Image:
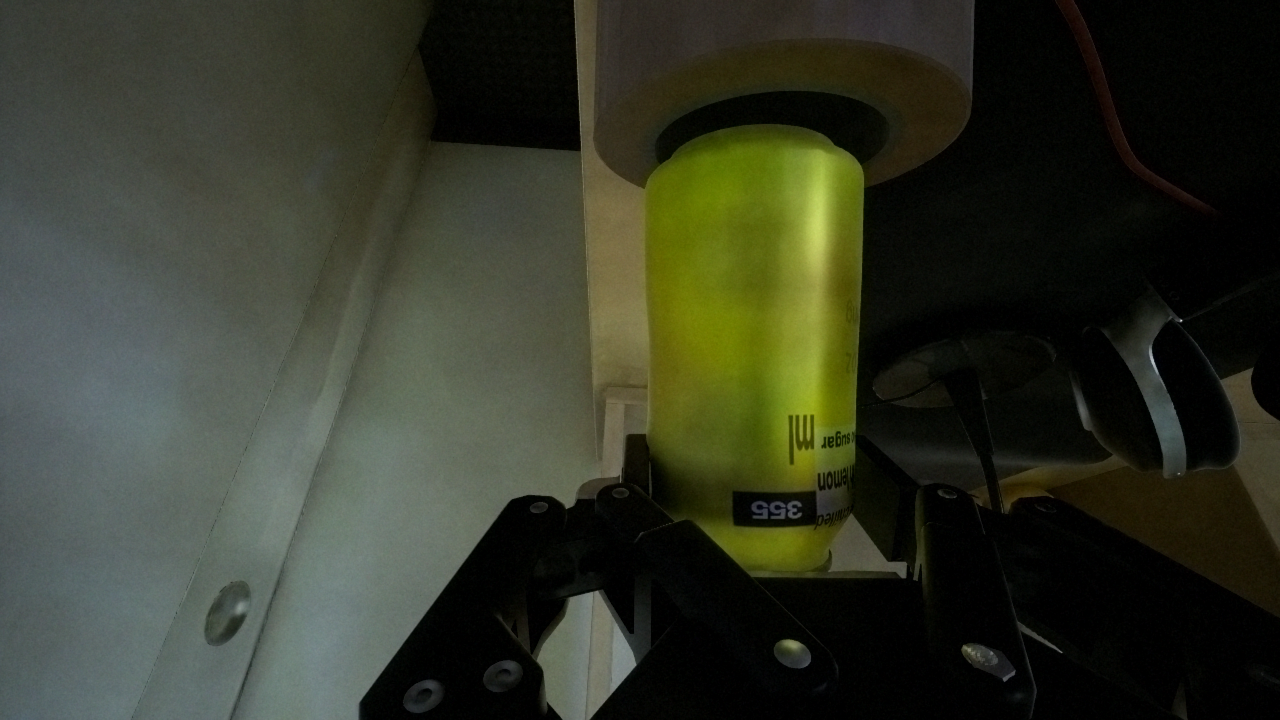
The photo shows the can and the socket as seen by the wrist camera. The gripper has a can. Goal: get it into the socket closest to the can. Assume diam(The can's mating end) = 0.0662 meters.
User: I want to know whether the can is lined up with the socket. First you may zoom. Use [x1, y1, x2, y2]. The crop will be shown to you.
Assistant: [410, 0, 1100, 690]
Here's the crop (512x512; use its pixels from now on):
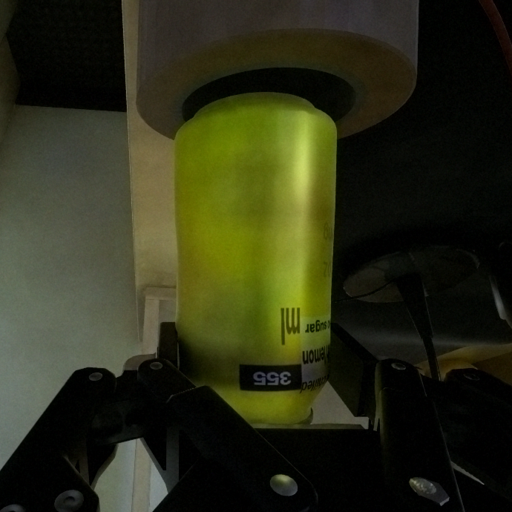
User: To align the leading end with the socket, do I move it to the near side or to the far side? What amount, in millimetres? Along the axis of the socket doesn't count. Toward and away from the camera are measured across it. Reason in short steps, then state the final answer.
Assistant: Leading end at [252, 118], socket at [263, 112]
Gap along the axis ≈ 0.1 mm
Pushed straight in, it lands at [252, 118]
Its miss has a component of 5.4 px to the far side
Scale that way ≈ 0.99 px/mm
Offset = 5.4 / 0.99 = 5.5 mm
Final answer: near side, 5.5 mm
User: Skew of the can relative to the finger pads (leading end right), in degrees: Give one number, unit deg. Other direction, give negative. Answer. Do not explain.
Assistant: +1
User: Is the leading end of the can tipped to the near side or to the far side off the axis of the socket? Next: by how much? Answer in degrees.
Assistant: near side, 1°
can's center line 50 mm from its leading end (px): [249, 236]
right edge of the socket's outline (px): [353, 106]
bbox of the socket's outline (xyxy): [181, 67, 355, 141]
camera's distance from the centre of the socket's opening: 16.9 cm
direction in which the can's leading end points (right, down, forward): [0.02, -1.00, -0.01]
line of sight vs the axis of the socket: 67°
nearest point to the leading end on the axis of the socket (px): [263, 112]
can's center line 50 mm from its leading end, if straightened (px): [249, 236]
